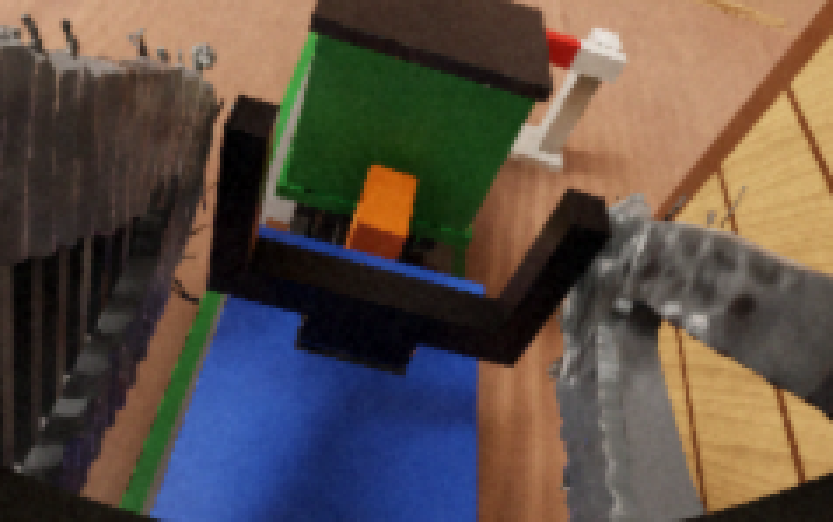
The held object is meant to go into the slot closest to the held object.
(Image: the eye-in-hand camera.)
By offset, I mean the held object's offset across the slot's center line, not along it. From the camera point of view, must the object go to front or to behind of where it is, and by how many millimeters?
To behind, 11.8 mm

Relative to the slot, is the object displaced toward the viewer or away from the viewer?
Toward the viewer
